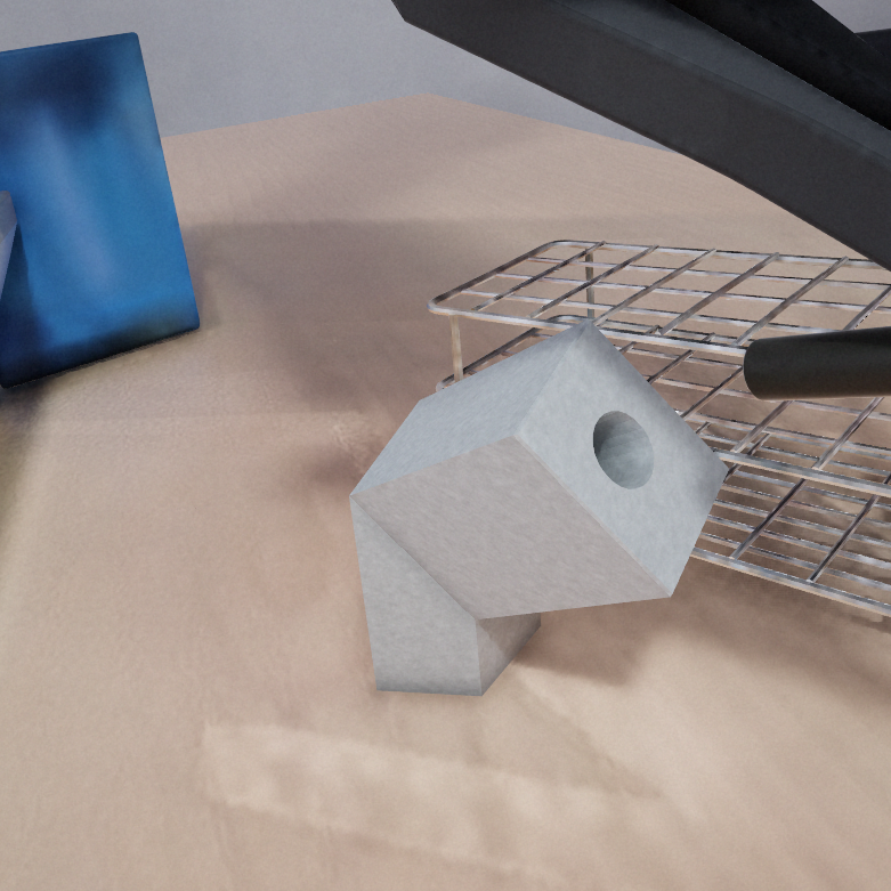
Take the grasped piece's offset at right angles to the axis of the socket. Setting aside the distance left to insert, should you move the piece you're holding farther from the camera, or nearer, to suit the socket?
Farther
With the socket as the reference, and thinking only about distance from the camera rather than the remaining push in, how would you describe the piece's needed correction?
Further from the camera
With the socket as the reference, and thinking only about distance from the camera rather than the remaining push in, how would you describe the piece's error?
Closer to the camera than the target
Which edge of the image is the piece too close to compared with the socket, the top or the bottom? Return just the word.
top
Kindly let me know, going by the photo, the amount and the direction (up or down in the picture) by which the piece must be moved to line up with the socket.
Down, 4.5 mm
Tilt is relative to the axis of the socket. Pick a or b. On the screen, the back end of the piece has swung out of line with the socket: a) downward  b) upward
a
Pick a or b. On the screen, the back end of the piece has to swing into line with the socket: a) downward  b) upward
b
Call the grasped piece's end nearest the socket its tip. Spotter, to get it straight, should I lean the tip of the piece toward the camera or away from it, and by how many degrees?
Away from the camera, 2.4°
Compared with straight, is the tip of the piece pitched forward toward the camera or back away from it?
The tip is pitched forward toward the camera.
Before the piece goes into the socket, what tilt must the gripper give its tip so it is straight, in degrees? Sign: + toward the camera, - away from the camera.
-2.4°
